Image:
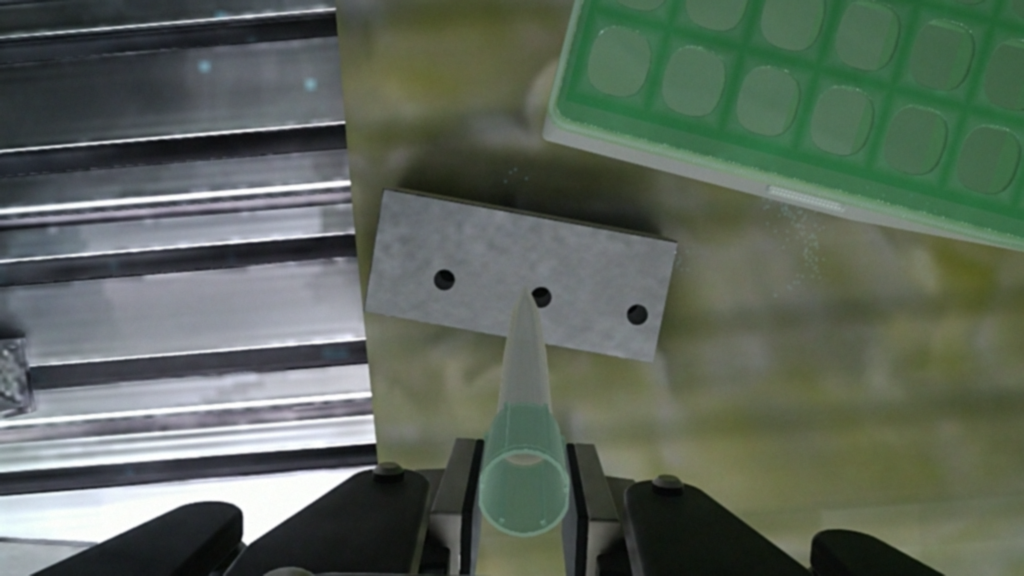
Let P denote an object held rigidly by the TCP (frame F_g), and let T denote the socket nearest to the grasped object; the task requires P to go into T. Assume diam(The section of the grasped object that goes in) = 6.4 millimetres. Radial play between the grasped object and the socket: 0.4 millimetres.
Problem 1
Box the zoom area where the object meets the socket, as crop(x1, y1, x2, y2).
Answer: crop(480, 230, 580, 330)
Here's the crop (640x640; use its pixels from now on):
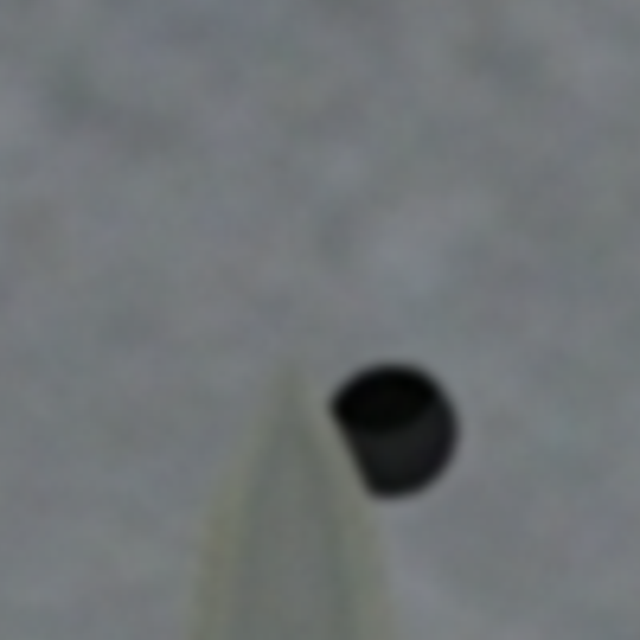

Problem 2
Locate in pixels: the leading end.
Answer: (292, 376)

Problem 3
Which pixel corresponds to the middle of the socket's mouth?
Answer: (390, 431)

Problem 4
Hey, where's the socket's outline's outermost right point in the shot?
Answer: (458, 431)

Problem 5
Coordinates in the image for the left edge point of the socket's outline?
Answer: (322, 431)

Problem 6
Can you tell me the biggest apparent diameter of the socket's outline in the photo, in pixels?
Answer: 136

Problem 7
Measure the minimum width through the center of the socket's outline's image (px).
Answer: 134

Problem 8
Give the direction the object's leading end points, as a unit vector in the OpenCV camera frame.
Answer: [0.02, -0.21, 0.98]

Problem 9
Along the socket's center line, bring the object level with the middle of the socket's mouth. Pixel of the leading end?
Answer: (290, 357)

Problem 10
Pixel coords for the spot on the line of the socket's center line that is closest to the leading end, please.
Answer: (395, 452)

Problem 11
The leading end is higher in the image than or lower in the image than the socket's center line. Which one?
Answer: Higher

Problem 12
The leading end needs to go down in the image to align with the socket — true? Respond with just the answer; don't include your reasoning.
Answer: Yes

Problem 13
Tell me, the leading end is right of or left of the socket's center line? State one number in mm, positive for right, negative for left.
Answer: -5

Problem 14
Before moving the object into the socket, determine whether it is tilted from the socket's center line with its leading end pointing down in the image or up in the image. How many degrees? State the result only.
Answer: 5 degrees up

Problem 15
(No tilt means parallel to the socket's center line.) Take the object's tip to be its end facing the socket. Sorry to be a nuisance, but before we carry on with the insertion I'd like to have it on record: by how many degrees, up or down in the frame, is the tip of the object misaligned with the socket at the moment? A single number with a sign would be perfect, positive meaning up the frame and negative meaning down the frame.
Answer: +5°

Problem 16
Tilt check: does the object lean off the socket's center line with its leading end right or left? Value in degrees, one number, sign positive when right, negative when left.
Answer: +1

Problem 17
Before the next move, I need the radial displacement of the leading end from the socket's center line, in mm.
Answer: 7
